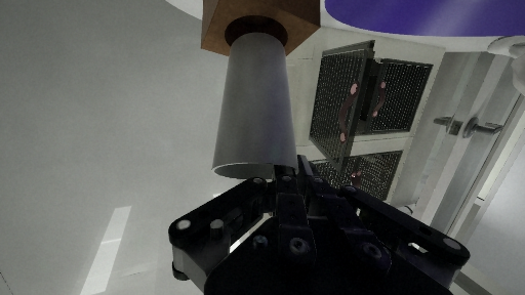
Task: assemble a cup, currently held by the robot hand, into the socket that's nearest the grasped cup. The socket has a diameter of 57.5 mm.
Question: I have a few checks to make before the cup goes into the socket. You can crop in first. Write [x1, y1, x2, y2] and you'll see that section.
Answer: [150, 0, 390, 240]
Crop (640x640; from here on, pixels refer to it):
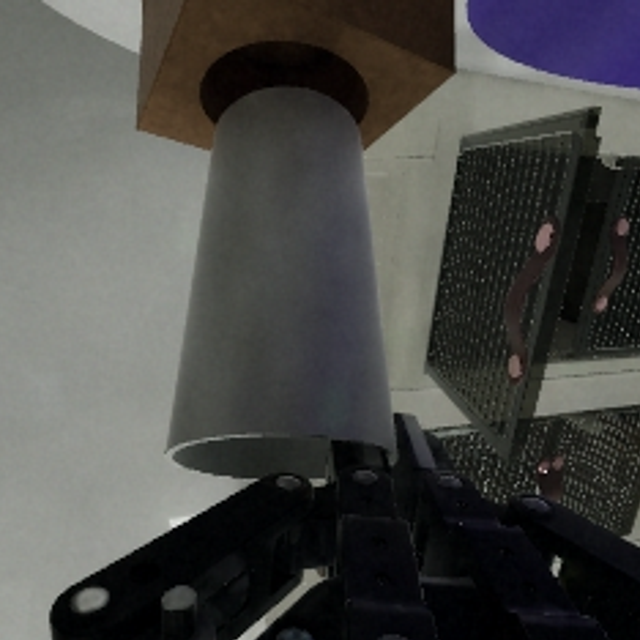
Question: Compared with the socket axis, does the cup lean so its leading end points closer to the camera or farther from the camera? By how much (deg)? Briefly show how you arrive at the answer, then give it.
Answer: If it were straight, the cup would be seen about 59° from end-on
It's seen about 47° from end-on
Its back end leans 59 - 47 = 12° closer to the camera, so its leading end points farther from the camera
Answer: 12° farther
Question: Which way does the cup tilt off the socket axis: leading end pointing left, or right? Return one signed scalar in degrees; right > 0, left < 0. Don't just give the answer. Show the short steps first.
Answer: Leading end at (287, 149)
50 mm back along its center line: (285, 273)
If it were straight, that would be at (284, 286)
The difference has a component of 1.1 px right
At about 3.0 px/mm, that's 1.1 / 3.0 = 0.4 mm
Its back end leans asin(0.4 / 50) = 0° that way
Answer: 0
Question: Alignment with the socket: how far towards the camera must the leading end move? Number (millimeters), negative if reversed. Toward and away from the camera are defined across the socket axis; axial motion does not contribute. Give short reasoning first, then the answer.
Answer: Leading end at (287, 149), socket at (284, 104)
Gap along the axis ≈ 11.9 mm
Pushed straight in, it lands at (288, 117)
Its miss has a component of 13.0 px farther from the camera
Scale that way ≈ 1.81 px/mm
Offset = 13.0 / 1.81 = 7.2 mm
Answer: 7.2
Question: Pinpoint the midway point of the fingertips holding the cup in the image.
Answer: (375, 443)
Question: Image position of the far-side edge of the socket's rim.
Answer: (283, 151)
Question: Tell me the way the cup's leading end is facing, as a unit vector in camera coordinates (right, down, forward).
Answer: [0.01, -0.95, 0.32]
